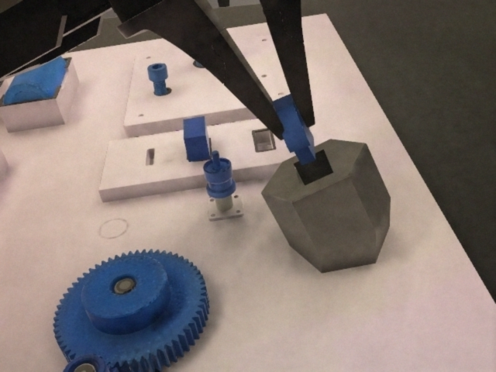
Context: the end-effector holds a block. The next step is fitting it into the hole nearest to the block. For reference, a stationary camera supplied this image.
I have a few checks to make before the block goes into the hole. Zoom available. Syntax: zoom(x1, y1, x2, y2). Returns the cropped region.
zoom(230, 70, 360, 200)
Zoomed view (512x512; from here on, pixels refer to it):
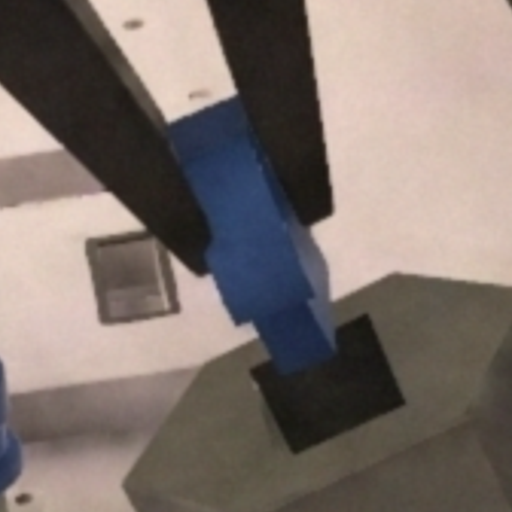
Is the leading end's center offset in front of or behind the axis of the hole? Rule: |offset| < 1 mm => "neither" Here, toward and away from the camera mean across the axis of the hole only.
Behind
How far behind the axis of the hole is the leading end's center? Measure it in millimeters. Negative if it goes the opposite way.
5
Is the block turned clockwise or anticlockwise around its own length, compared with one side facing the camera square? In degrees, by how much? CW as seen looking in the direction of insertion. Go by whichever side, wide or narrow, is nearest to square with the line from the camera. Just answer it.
Clockwise, 12°
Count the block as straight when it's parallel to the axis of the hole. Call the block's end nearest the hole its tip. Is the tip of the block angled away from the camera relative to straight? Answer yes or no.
yes
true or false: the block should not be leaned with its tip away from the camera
true
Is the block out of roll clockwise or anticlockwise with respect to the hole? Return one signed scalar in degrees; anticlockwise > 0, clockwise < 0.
-10
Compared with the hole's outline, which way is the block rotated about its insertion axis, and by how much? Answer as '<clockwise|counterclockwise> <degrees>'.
clockwise 10
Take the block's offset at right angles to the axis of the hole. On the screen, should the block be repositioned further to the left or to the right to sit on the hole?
It should be repositioned further to the left.
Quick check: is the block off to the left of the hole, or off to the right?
It's off to the right.
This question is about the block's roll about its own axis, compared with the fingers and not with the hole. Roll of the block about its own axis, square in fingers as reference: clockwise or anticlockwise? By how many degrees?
Clockwise, 10°
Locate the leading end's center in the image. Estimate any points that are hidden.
(304, 319)
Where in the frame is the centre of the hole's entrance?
(323, 385)
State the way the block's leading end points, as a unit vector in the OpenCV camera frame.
[0.45, 0.72, 0.52]
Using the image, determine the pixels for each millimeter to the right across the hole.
9.1
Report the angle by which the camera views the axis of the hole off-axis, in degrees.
66°
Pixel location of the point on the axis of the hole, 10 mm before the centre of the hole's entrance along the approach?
(285, 310)
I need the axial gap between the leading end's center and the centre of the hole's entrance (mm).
6 mm
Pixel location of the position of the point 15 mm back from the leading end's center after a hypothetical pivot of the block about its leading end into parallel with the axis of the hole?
(248, 204)
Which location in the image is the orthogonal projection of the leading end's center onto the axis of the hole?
(301, 341)
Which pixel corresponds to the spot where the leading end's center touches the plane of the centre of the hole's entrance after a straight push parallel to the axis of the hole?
(326, 363)
